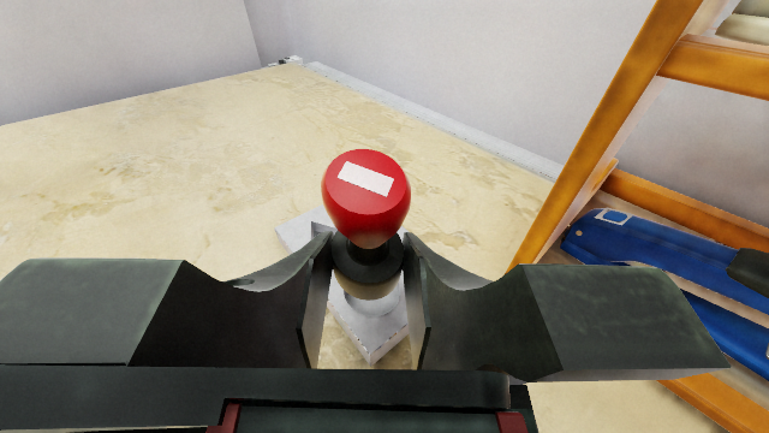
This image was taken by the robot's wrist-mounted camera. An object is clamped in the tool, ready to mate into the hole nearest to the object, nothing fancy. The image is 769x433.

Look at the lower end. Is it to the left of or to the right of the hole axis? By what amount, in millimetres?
left, 2.2 mm

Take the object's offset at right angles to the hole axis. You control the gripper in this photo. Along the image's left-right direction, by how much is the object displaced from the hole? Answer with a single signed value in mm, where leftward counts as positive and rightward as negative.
+2.2 mm

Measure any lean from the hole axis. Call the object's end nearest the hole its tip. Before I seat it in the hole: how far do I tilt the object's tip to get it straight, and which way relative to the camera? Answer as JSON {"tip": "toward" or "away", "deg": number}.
{"tip": "toward", "deg": 11.3}

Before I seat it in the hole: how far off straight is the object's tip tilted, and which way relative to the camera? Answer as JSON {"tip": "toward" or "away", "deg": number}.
{"tip": "away", "deg": 11.3}

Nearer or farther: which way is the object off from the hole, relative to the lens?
Nearer

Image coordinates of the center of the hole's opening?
(371, 288)

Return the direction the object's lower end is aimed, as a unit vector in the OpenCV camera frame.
[-0.02, 0.57, 0.82]

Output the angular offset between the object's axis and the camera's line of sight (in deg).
24.3°

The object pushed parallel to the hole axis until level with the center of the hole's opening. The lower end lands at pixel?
(369, 302)

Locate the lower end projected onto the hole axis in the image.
(370, 252)

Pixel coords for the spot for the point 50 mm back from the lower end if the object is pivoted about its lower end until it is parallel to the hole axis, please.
(363, 198)

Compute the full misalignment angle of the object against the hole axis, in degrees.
11.3°
